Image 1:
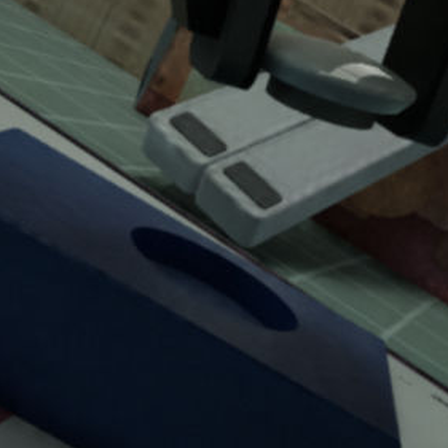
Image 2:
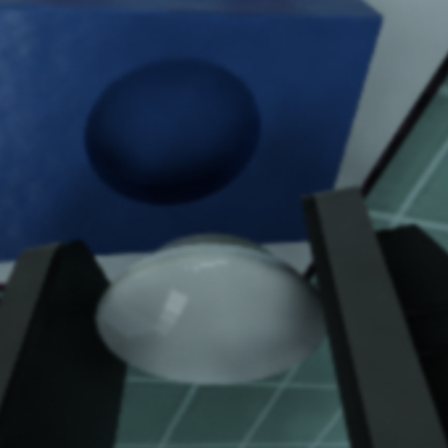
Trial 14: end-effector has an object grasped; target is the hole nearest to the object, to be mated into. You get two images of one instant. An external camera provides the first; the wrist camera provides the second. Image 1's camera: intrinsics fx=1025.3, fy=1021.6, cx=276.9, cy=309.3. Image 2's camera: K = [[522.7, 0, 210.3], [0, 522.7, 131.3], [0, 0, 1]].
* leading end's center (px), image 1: (319, 107)
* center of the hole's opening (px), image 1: (216, 277)
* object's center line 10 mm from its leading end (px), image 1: (339, 50)
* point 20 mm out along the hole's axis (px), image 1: (272, 181)
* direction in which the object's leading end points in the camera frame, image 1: [-0.32, 0.87, 0.37]
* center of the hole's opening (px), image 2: (175, 138)
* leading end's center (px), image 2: (212, 278)
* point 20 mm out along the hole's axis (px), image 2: (192, 207)
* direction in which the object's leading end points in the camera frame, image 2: [0.01, -0.64, 0.77]
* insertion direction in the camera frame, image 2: [-0.19, -0.55, 0.82]
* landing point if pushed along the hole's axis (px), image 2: (177, 138)
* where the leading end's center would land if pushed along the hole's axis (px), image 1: (218, 279)
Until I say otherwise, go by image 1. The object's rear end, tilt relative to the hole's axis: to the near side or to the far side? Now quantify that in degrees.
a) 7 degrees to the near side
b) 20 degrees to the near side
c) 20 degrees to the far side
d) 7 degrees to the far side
a
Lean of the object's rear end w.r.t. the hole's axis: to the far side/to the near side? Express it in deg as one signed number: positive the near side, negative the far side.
7
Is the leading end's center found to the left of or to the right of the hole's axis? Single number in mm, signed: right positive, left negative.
0.5
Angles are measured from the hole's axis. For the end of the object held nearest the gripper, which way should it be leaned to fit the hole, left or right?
right
